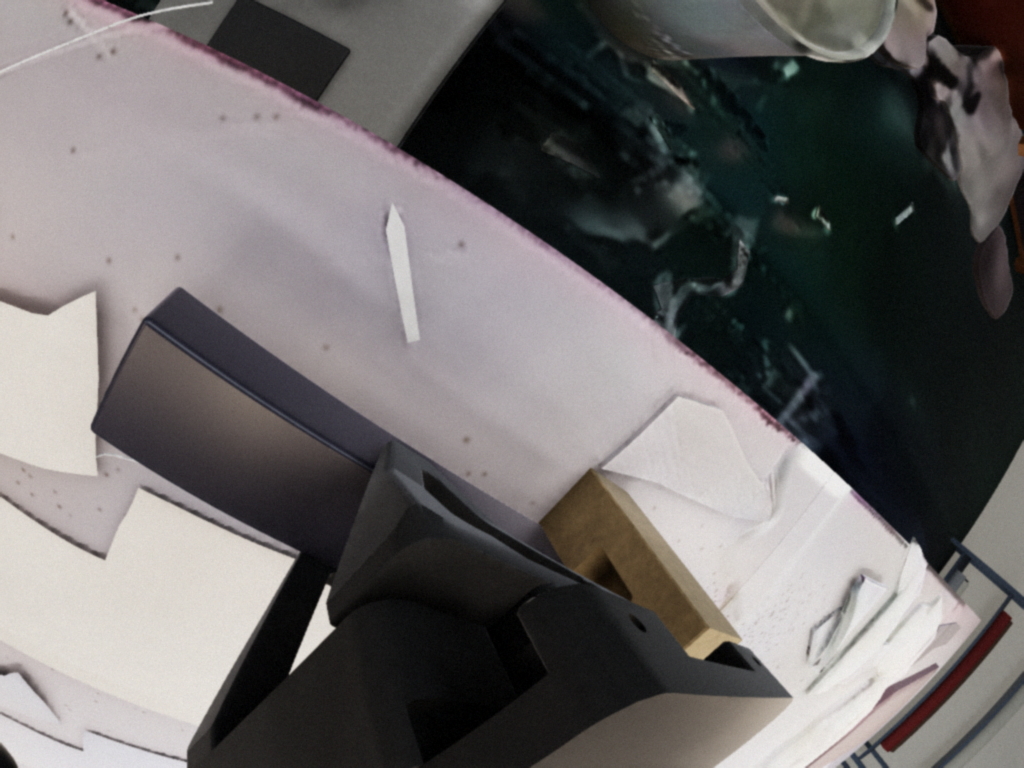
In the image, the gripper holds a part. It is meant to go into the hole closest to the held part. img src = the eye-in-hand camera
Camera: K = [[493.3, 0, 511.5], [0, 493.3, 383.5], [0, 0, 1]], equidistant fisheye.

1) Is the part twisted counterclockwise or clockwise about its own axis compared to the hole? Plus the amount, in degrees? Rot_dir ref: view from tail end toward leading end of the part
counterclockwise, 0.6°

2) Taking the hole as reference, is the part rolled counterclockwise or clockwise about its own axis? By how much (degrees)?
counterclockwise, 0.6°

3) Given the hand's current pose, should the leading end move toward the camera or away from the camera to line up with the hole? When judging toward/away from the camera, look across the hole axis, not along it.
toward

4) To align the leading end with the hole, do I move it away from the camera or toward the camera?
toward

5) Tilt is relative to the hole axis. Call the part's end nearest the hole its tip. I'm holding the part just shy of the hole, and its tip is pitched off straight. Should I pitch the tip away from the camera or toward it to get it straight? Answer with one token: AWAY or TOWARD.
TOWARD

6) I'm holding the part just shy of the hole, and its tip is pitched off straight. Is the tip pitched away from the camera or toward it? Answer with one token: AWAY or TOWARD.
AWAY

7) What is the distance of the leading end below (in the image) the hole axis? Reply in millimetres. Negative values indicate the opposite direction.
-1

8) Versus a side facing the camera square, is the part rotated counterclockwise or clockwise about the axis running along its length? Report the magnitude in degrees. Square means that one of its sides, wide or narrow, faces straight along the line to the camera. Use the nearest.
clockwise, 30.9°

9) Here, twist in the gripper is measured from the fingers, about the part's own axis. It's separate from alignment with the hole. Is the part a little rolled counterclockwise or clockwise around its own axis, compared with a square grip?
clockwise

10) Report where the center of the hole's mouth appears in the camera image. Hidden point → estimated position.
(580, 603)

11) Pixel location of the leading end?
(522, 577)

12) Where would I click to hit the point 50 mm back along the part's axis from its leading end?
(416, 528)

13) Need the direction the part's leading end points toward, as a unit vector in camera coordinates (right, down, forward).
[0.65, 0.54, 0.53]

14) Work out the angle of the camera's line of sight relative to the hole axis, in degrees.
42.4°

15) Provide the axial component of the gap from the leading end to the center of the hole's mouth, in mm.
13 mm

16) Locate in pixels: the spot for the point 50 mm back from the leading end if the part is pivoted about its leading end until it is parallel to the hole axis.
(409, 527)

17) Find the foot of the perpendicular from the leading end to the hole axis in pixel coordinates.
(555, 593)

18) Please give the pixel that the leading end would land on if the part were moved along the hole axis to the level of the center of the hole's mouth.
(546, 587)

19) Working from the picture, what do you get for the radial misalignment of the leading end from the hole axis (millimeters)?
19 mm
